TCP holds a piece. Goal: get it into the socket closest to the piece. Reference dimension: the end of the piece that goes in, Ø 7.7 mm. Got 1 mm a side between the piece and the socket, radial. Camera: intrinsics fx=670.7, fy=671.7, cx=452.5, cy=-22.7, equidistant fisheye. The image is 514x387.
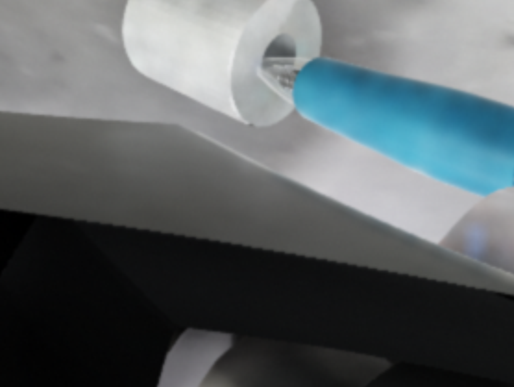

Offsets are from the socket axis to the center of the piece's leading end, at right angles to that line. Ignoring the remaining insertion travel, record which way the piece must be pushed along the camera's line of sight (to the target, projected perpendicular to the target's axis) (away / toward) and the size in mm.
Away, 6.0 mm

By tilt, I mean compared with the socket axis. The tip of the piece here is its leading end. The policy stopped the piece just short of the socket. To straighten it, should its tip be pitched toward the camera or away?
Its tip should be pitched toward the camera.

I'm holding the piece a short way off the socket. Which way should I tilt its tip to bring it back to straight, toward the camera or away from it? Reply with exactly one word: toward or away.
toward

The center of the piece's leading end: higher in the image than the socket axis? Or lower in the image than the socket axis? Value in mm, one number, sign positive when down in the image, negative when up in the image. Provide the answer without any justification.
2.2

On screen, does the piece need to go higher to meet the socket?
Yes

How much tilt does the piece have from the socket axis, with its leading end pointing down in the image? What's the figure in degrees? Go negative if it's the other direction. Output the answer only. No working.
0
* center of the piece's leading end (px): [264, 68]
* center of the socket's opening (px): [279, 59]
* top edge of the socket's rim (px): [288, 34]
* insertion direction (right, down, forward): [-0.89, -0.22, 0.40]
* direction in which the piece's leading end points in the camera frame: [-0.76, -0.12, 0.64]
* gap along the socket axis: 2.0 mm
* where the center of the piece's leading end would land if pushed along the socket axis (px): [255, 64]
